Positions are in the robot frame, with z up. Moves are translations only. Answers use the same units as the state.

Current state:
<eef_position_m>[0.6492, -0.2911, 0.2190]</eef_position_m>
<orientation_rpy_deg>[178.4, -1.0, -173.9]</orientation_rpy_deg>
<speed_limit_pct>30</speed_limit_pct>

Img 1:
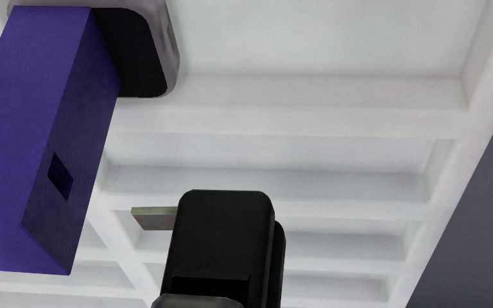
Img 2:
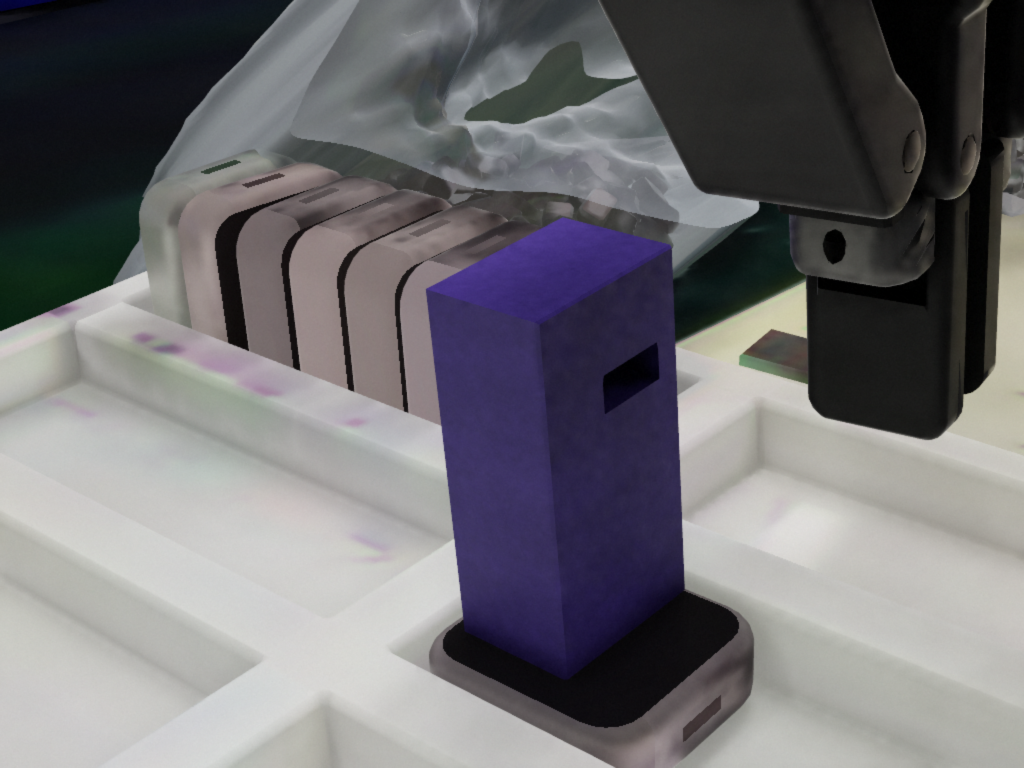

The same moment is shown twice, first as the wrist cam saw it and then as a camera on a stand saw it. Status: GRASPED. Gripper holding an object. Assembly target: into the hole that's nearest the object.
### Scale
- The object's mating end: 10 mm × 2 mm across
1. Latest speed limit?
30%
